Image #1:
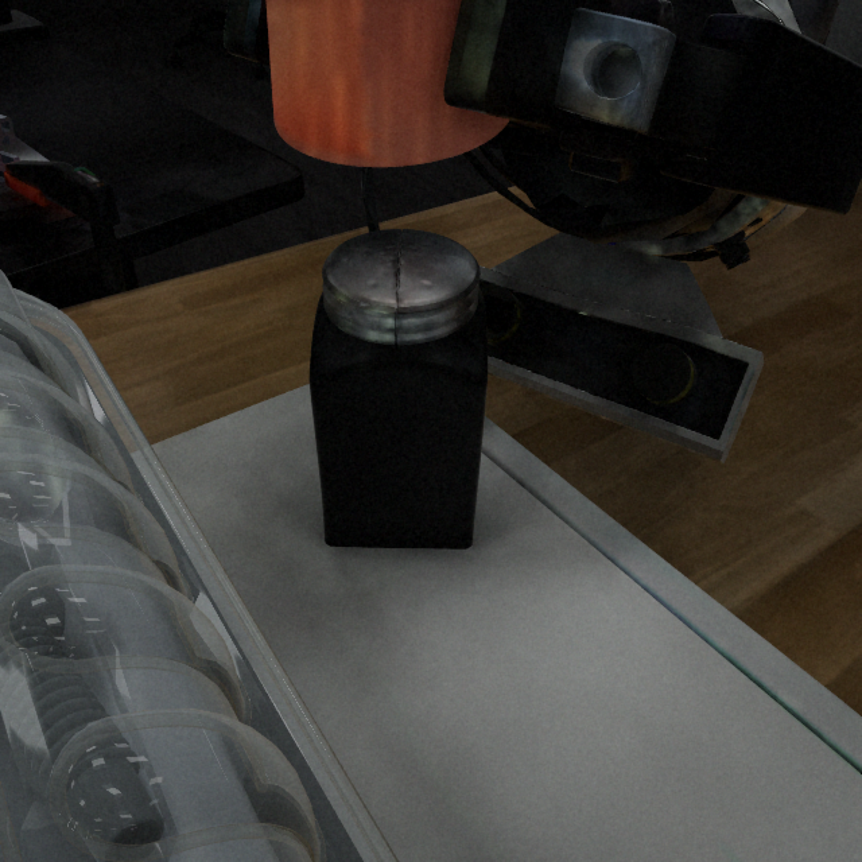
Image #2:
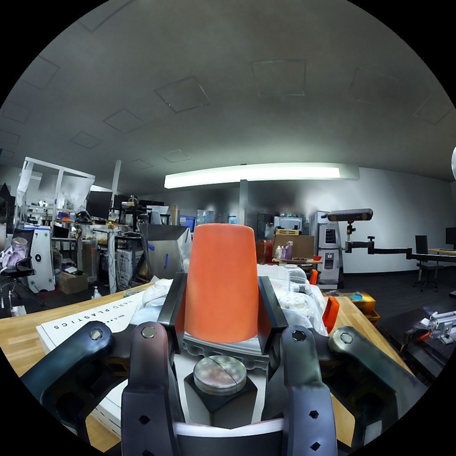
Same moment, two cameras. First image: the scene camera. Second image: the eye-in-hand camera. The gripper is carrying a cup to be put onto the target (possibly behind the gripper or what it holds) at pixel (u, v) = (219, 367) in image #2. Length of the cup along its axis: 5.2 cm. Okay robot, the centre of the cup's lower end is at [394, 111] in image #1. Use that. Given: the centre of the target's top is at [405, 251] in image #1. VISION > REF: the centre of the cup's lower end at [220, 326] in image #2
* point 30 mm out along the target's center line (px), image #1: [408, 91]
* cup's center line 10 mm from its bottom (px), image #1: [390, 50]
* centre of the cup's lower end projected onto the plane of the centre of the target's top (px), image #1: [392, 258]
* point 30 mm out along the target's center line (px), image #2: [220, 326]
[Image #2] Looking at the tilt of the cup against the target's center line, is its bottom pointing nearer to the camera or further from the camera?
nearer
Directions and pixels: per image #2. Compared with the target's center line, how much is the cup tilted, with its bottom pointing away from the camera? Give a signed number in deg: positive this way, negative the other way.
-6
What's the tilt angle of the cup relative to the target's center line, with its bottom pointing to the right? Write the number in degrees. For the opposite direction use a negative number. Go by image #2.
0
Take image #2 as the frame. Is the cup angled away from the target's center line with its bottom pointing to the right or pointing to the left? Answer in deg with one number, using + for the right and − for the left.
0
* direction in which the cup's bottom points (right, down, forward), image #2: [-0.03, 0.99, -0.14]
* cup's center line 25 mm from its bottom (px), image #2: [222, 281]
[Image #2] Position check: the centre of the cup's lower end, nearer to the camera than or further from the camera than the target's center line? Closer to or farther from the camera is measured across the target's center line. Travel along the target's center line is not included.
further
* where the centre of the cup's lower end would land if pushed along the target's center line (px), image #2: [220, 363]
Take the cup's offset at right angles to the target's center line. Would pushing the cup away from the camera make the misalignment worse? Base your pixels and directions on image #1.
No
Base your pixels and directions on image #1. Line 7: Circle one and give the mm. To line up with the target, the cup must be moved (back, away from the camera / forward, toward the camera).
Back, away from the camera, 3.1 mm
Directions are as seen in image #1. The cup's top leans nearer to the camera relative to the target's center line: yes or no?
yes
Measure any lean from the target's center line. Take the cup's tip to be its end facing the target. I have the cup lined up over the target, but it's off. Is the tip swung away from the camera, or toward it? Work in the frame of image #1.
Away from the camera.
